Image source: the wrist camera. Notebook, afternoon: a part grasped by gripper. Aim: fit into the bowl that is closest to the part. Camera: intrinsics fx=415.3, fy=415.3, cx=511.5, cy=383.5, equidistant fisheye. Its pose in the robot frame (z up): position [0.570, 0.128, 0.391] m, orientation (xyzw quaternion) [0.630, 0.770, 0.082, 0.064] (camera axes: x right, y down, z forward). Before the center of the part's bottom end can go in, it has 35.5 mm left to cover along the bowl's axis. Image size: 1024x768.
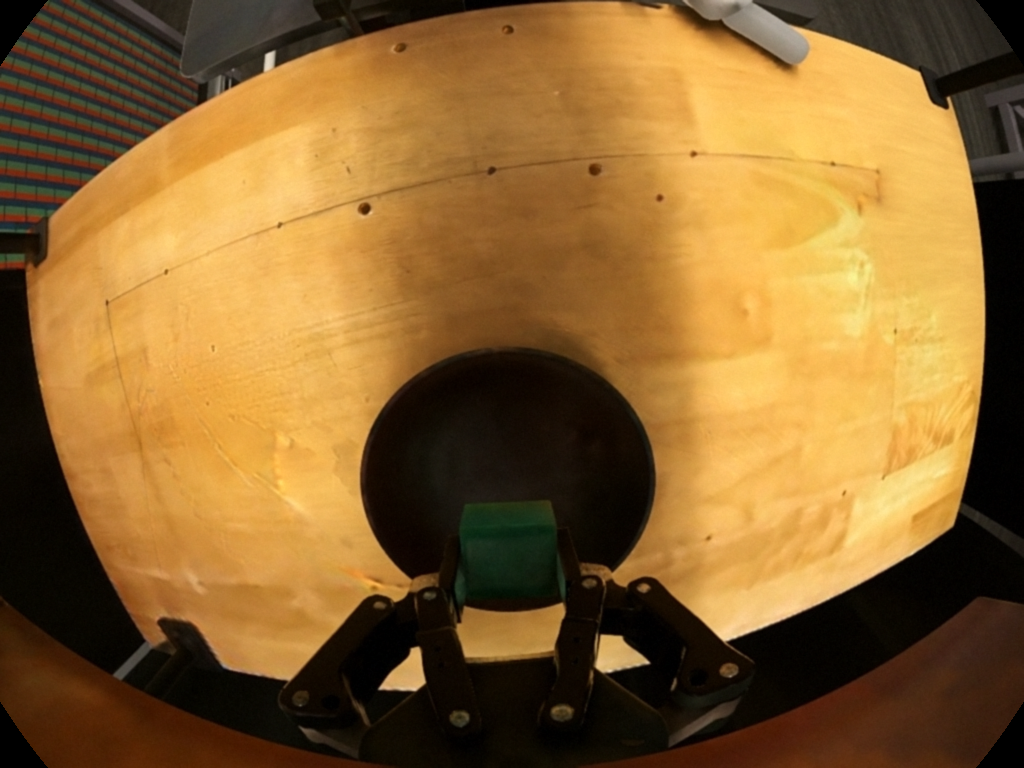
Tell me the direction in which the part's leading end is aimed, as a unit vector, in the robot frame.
[0.11, 0.01, -0.99]
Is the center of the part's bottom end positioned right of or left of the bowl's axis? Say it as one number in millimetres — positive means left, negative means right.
-0.8
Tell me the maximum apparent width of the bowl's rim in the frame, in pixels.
286
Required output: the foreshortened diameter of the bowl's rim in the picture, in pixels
254
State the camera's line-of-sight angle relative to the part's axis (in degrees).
27
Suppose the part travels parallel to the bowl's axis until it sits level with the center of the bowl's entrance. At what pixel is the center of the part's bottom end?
[509, 502]
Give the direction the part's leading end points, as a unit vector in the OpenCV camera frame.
[-0.02, -0.10, 1.00]
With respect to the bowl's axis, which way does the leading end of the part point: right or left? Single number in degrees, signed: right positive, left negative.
-1
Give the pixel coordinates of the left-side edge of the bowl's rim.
[365, 495]
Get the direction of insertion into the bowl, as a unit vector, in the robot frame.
[0.00, 0.00, -1.00]
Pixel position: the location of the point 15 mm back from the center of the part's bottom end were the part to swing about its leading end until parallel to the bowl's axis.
[509, 555]
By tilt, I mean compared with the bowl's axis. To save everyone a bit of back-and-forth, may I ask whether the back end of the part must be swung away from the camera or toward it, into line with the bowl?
Away
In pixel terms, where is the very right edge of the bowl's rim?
[650, 497]
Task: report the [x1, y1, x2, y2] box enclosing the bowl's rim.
[365, 354, 650, 608]
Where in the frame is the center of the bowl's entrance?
[507, 500]
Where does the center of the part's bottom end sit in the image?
[509, 537]
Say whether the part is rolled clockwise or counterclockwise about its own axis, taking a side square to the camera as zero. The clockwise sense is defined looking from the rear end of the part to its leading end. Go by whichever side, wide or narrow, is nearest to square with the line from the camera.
counterclockwise
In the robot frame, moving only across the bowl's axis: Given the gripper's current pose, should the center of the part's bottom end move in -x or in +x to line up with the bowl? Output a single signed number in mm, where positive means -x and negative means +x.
+0.7
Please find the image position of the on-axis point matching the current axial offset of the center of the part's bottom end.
[507, 535]
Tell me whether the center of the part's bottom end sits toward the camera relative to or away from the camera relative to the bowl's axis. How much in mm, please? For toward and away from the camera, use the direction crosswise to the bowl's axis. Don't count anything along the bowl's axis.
0.8 mm away
